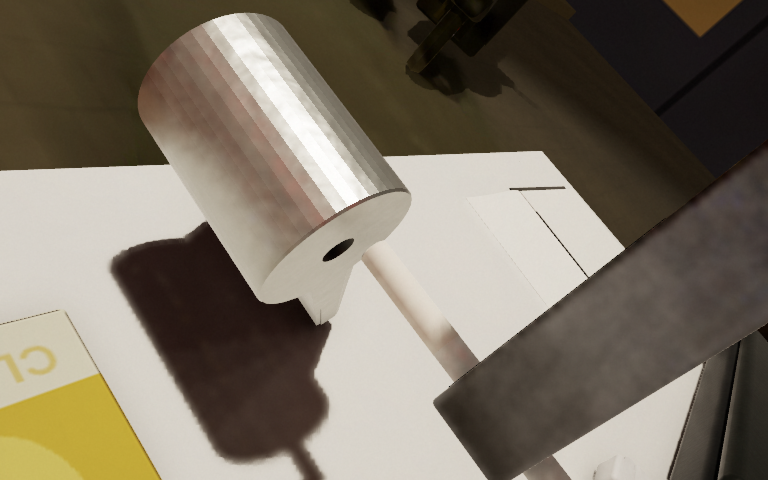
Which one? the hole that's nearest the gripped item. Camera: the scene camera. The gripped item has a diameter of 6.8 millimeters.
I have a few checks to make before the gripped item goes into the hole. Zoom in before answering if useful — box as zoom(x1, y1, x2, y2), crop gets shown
zoom(250, 190, 460, 400)
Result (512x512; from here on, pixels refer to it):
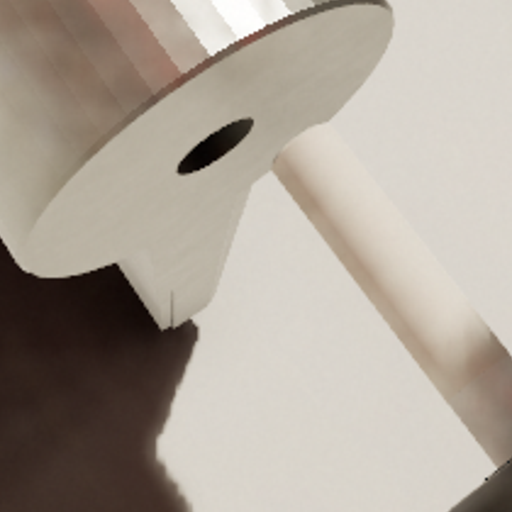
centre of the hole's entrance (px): (215, 146)
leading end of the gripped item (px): (299, 145)
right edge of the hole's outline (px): (253, 119)
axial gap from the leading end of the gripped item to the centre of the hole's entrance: 6 mm
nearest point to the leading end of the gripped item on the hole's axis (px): (249, 194)
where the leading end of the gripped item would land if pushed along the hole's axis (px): (263, 96)
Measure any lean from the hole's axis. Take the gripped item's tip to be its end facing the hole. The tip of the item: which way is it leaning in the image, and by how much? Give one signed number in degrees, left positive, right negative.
2°
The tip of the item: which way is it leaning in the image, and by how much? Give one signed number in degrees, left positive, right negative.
2°
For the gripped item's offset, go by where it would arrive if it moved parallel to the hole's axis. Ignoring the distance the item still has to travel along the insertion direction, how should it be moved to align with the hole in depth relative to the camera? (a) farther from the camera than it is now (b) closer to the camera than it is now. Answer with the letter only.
a
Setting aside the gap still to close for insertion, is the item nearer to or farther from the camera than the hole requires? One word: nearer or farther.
nearer
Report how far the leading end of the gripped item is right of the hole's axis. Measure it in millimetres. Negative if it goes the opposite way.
6
